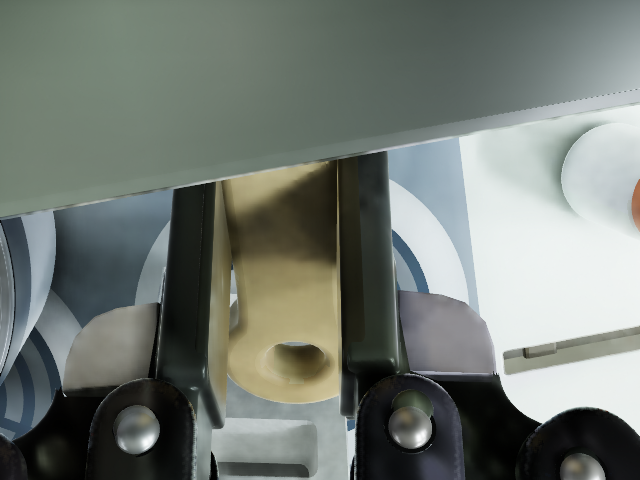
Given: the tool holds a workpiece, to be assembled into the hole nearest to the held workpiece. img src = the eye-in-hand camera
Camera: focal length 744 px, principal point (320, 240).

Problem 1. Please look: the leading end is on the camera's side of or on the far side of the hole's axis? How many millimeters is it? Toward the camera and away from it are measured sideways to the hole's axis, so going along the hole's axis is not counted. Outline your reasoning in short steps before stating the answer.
Leading end at (299, 387), hole at (244, 446)
Gap along the axis ≈ 23.3 mm
Pushed straight in, it lands at (290, 446)
Its miss has a component of 3.5 px away from the camera
Scale that way ≈ 3.91 px/mm
Offset = 3.5 / 3.91 = 0.9 mm
So: 0.9 mm to the far side

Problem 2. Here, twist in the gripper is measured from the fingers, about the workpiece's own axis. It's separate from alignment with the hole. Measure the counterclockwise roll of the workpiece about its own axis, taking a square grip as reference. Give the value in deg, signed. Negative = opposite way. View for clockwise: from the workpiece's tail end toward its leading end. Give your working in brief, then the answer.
Across its leading end, its midline runs from (269, 387) to (329, 386)
Square in the fingers, that would run from (268, 387) to (329, 386)
So it's rolled about 1° clockwise
So: -1

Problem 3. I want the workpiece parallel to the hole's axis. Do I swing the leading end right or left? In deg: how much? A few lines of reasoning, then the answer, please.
Leading end at (299, 387)
50 mm back along its center line: (284, 204)
If it were straight, that would be at (325, 205)
The difference has a component of 39.9 px left
At about 6.22 px/mm, that's 39.9 / 6.22 = 6.4 mm
Its tail end leans asin(6.4 / 50) = 7° that way, so its leading end points right
So: 7° left

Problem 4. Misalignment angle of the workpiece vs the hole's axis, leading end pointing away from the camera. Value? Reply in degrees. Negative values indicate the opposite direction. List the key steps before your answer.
Leading end at (299, 387)
50 mm back along its center line: (284, 204)
If it were straight, that would be at (325, 205)
The difference has a component of 2.1 px towards the camera
At about 4.06 px/mm, that's 2.1 / 4.06 = 0.5 mm
Its tail end leans asin(0.5 / 50) = 1° that way, so its leading end points away from the camera
So: 1

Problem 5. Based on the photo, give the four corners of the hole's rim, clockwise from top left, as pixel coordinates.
(174, 415), (316, 420), (318, 478), (166, 473)

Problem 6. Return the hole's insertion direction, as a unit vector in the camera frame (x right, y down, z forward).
[-0.10, 0.72, 0.68]

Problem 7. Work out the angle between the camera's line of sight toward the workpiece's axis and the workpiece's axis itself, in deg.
35

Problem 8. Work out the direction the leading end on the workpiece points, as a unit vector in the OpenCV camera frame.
[0.03, 0.72, 0.69]
